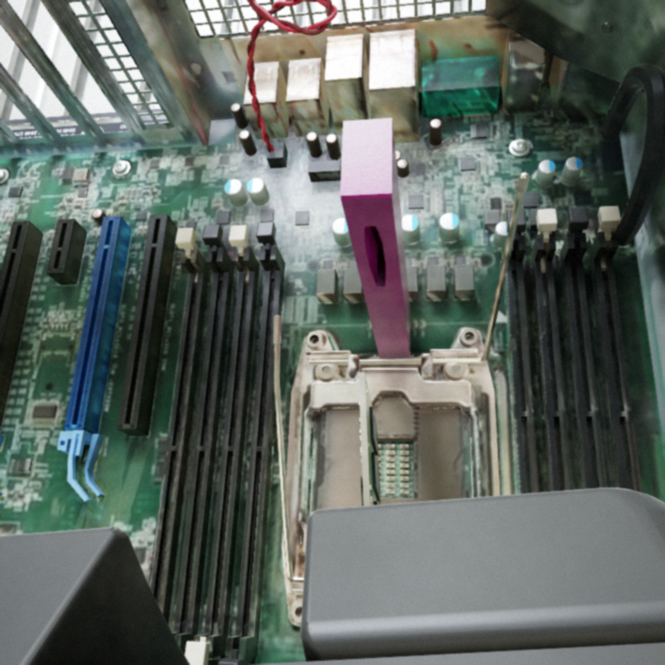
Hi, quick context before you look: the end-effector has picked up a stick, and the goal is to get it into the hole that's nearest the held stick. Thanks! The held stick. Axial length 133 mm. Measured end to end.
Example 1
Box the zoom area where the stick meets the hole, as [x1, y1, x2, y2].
[150, 140, 520, 510]
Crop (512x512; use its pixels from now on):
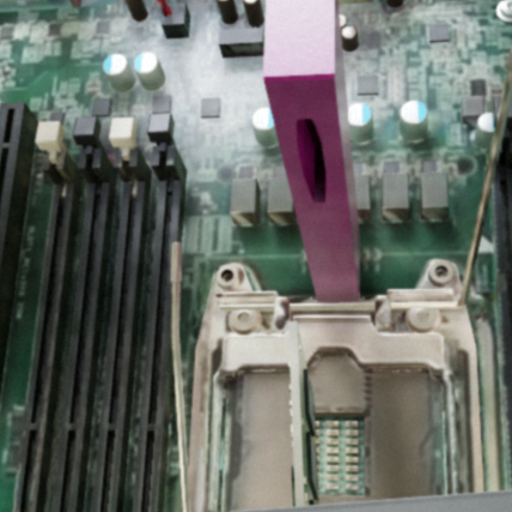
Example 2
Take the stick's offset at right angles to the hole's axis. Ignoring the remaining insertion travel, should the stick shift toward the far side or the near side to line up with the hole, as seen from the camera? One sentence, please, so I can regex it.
It should shift toward the near side.
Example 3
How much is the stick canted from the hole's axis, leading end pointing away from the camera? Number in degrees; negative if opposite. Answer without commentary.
9
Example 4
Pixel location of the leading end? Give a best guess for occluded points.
(301, 361)
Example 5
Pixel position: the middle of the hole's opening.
(312, 164)
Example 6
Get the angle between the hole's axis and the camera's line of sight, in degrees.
63°
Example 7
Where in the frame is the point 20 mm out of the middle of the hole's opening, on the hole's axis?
(311, 265)
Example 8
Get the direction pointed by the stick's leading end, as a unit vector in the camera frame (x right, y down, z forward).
[-0.01, -0.86, 0.51]
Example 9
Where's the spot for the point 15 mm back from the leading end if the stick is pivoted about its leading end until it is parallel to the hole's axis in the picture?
(300, 446)
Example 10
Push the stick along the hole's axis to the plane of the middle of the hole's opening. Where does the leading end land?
(305, 178)
